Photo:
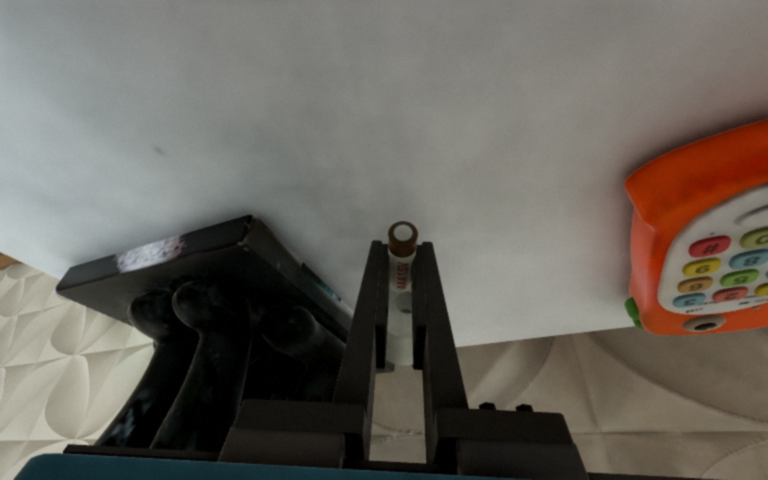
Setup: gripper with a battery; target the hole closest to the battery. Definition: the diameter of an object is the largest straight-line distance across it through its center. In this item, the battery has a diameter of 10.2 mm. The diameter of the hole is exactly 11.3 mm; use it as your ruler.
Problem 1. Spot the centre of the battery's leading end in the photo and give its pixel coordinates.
(400, 281)
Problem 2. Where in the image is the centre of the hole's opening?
(407, 302)
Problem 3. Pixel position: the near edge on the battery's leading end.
(399, 292)
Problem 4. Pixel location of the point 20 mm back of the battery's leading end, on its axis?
(401, 262)
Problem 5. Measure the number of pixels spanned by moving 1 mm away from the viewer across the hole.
1.9
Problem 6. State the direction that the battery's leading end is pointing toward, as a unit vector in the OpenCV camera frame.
[0.02, 0.49, 0.87]
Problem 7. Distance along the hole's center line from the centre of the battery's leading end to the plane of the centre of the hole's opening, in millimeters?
11.6 mm
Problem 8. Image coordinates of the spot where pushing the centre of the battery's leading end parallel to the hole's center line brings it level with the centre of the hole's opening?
(399, 294)
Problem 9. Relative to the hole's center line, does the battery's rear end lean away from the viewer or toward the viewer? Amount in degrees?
toward, 9°
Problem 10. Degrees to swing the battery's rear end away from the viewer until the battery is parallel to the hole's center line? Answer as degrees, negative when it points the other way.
9
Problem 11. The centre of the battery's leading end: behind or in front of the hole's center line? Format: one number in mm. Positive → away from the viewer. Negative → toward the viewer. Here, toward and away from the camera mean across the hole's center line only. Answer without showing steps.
3.4
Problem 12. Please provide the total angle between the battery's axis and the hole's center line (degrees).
9°
